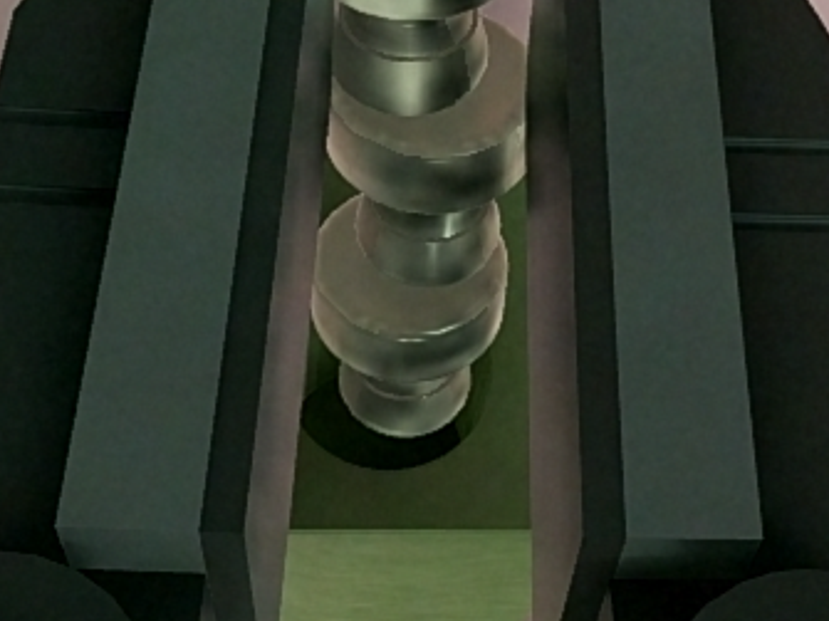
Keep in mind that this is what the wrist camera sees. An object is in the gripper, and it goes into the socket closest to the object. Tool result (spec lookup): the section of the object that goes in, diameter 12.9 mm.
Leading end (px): (404, 390)
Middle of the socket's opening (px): (389, 367)
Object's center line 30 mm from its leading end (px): (416, 118)
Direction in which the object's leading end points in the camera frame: [-0.09, 0.68, 0.73]
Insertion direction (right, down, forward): [-0.15, 0.49, 0.86]
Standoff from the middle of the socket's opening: 5.2 mm
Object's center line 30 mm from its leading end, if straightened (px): (443, 219)
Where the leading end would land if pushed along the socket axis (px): (399, 413)
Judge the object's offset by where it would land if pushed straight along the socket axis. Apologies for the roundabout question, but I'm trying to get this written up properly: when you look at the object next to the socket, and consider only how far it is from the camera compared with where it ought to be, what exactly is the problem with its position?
It's too close to the camera
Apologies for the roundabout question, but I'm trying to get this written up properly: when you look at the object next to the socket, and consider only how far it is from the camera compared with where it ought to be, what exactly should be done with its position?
Move it farther from the camera
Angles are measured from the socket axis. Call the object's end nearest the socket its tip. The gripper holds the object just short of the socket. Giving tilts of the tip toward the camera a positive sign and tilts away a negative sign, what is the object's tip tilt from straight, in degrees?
+13°
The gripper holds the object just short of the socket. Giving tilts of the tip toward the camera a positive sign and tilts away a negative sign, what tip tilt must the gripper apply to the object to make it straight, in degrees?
-13°
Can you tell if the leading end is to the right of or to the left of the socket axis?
Right
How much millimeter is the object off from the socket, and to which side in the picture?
1.5 mm to the right
